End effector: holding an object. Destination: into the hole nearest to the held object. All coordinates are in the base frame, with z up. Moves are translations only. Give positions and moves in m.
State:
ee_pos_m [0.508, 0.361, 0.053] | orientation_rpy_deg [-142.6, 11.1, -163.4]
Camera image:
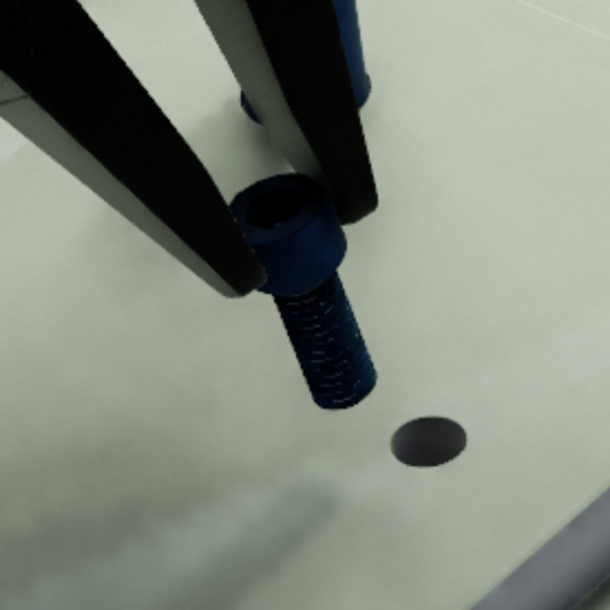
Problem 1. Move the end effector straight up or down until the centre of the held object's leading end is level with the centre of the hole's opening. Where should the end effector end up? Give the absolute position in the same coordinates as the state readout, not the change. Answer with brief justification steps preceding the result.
Now at [0.508, 0.361, 0.053]
Move by [0.000, 0.000, -0.010]
x: 0.508 + 0.000 = 0.508
y: 0.361 + 0.000 = 0.361
z: 0.053 - 0.010 = 0.043
Answer: [0.508, 0.361, 0.043]
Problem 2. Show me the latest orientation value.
[-142.6, 11.1, -163.4]
